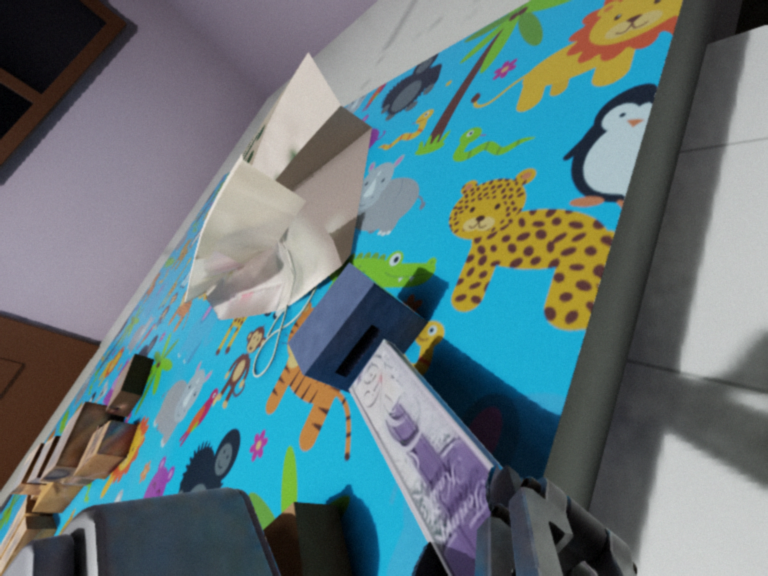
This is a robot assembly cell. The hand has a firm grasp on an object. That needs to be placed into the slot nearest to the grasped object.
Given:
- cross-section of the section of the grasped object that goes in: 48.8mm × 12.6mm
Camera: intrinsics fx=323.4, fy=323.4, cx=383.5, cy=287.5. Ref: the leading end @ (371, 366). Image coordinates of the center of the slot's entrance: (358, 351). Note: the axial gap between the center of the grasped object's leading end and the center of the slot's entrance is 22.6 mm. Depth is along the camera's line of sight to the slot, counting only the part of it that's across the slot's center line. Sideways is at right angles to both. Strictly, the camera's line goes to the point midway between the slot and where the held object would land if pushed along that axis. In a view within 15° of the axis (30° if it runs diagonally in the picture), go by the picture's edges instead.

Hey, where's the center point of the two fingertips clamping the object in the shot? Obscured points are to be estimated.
(469, 510)
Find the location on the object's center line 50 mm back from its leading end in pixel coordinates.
(399, 408)
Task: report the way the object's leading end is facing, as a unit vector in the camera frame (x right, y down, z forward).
[-0.41, -0.35, 0.84]
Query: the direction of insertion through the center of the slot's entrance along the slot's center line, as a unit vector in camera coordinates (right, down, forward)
[-0.48, -0.39, 0.79]
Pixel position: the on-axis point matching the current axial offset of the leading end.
(370, 366)
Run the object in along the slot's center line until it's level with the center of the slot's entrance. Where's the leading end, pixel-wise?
(359, 350)
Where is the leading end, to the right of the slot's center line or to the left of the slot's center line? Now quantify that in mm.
right, 0.6 mm
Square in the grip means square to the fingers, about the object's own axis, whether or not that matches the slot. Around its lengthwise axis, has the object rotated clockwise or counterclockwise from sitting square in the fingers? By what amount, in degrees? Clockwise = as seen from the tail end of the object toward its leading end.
counterclockwise, 1°
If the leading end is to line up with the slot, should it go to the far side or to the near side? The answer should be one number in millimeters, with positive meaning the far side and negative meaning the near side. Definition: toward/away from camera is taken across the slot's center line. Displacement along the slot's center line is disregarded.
+0.2
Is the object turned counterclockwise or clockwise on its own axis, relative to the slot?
counterclockwise
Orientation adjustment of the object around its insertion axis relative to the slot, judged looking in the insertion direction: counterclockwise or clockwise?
clockwise
